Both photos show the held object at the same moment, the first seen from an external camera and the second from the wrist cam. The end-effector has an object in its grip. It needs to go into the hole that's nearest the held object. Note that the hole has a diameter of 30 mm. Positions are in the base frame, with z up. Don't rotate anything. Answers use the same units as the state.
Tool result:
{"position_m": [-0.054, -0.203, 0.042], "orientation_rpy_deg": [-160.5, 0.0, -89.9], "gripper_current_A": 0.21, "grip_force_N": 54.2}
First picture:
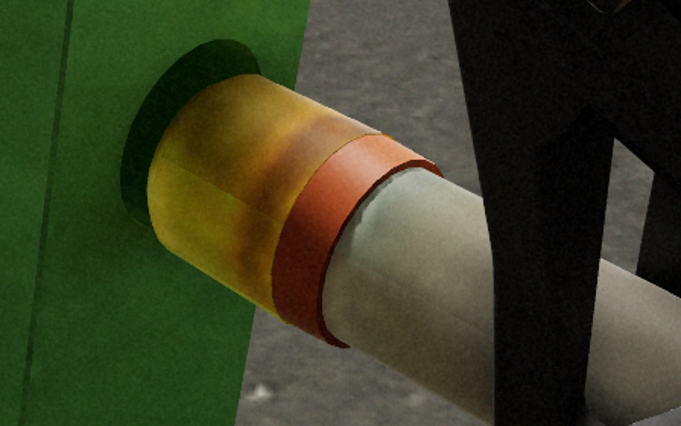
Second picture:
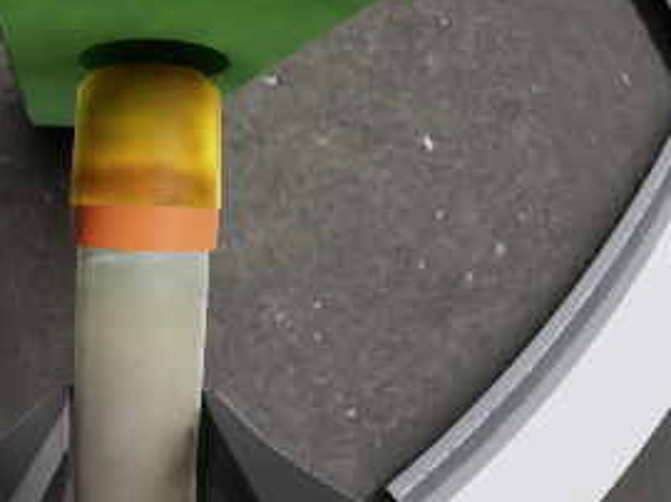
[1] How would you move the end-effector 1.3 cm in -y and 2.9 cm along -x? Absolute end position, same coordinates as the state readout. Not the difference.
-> [-0.083, -0.216, 0.042]
